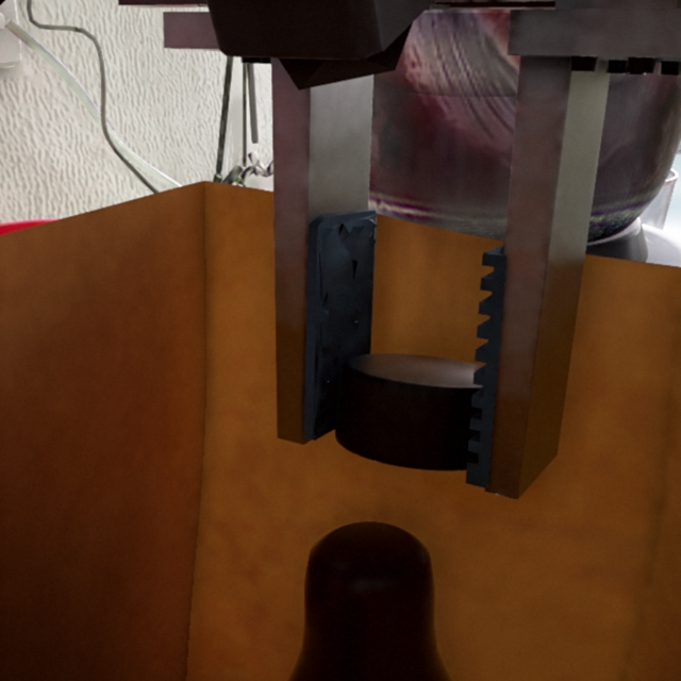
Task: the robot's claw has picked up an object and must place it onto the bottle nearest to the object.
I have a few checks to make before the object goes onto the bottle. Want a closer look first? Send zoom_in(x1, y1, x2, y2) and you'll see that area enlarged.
zoom_in(200, 291, 590, 681)
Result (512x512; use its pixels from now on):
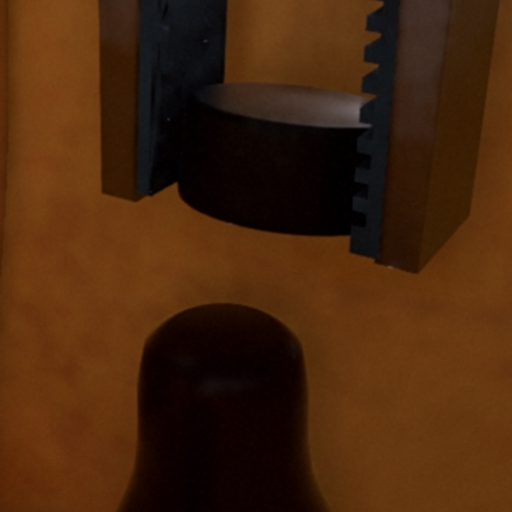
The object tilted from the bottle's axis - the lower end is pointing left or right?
Left
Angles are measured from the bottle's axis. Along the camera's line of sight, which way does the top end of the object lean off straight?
Away from the camera
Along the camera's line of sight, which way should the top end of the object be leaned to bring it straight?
Toward the camera
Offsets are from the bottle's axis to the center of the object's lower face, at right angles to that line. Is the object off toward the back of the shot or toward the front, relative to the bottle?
Toward the front
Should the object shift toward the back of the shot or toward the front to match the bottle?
Toward the back
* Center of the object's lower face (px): [284, 203]
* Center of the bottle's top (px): [222, 334]
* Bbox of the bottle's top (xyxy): [155, 297, 290, 375]
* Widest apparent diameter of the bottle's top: 135 px
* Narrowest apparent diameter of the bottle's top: 78 px
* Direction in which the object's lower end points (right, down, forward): [-0.09, 0.98, 0.17]
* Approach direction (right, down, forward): [0.02, 0.93, 0.37]
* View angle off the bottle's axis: 55.7 degrees
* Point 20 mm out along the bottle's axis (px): [221, 221]
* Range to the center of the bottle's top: 19.2 cm
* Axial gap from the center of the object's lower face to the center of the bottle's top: 25.3 mm
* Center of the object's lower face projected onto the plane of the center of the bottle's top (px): [282, 350]
